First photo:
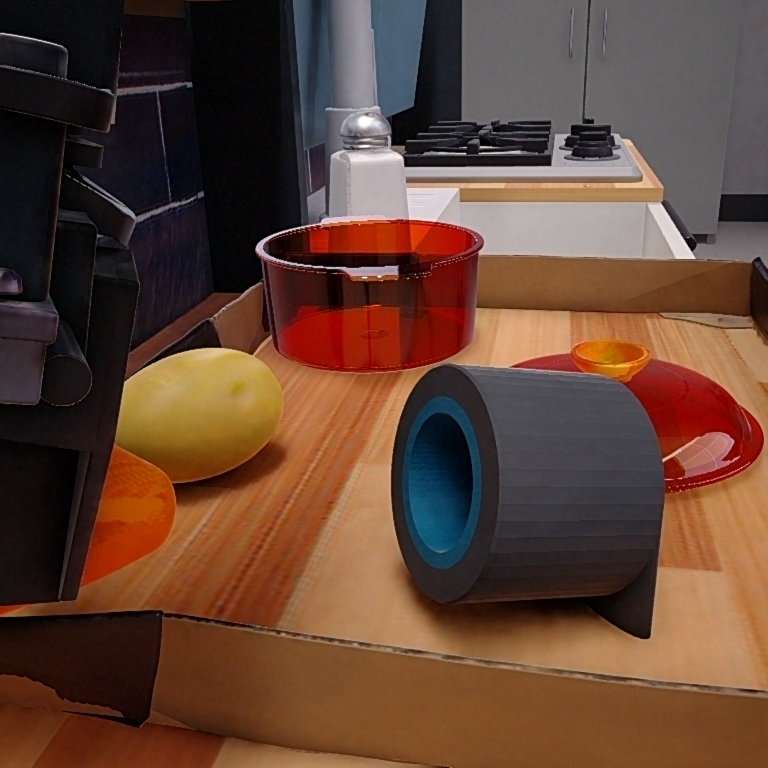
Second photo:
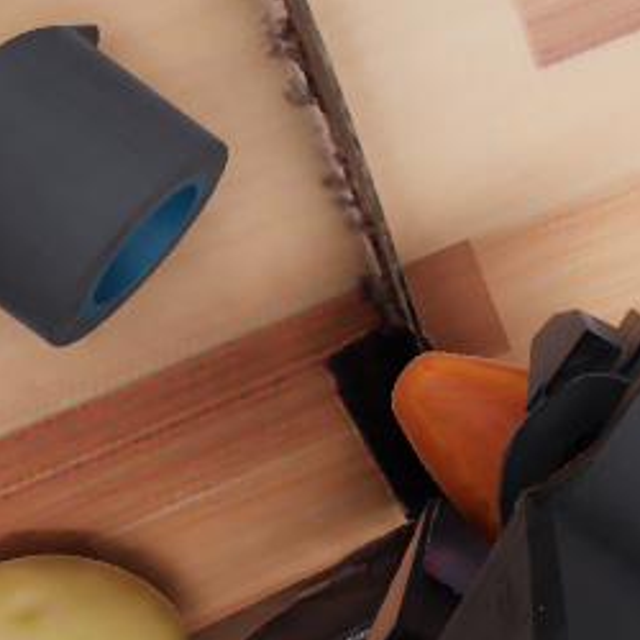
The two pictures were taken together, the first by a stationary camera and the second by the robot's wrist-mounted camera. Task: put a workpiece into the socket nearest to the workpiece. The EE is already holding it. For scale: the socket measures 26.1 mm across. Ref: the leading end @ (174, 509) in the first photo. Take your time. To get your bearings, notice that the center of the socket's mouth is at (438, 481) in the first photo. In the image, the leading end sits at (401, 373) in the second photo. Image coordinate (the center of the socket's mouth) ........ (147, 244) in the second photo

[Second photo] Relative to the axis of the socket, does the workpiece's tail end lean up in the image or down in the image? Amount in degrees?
up, 3°
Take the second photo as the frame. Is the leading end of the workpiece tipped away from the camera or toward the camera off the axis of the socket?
away
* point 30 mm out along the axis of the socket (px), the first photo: (284, 480)
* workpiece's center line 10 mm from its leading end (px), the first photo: (108, 509)
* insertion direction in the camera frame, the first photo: [0.92, 0.05, 0.40]
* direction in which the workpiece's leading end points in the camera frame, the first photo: [0.89, 0.07, 0.46]
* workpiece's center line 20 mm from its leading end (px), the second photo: (493, 435)
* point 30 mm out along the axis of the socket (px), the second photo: (283, 345)
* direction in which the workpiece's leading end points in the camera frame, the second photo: [-0.83, -0.55, 0.02]
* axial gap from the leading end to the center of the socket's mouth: 49.9 mm
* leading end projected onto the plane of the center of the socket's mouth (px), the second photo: (177, 207)
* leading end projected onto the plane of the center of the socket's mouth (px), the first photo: (454, 508)
